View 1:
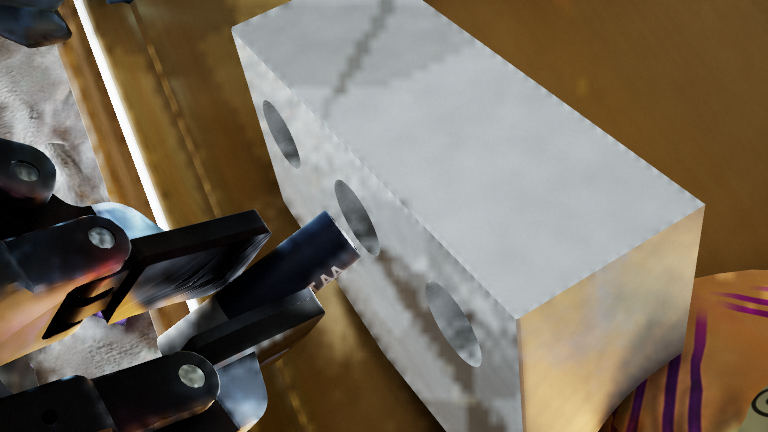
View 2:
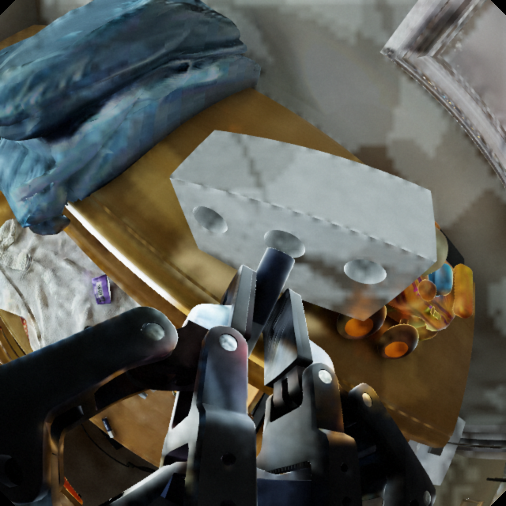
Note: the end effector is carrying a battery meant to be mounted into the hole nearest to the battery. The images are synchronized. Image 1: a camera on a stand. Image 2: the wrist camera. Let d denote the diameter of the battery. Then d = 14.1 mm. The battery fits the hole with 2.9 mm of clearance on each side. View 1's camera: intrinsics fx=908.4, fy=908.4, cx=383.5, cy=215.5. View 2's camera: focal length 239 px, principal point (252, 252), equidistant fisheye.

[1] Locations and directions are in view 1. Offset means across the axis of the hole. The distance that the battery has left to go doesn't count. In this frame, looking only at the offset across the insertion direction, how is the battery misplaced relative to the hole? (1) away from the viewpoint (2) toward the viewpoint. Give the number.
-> 1

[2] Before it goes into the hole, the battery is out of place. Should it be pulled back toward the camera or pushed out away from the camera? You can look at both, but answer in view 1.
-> Pulled back

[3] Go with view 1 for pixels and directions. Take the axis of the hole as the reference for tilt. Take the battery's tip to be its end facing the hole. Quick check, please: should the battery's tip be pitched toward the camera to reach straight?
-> No

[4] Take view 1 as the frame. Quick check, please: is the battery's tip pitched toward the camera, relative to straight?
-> Yes

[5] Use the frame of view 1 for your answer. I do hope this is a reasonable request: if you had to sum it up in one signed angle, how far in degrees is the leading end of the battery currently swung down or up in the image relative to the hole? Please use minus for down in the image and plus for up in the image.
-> +9°

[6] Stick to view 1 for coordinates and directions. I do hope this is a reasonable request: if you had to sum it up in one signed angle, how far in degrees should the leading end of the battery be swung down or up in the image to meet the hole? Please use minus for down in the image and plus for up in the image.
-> -9°

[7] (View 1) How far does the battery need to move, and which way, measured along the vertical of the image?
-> 2 mm toward the top

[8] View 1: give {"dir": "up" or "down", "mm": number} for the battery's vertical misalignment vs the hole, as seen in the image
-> {"dir": "down", "mm": 2}
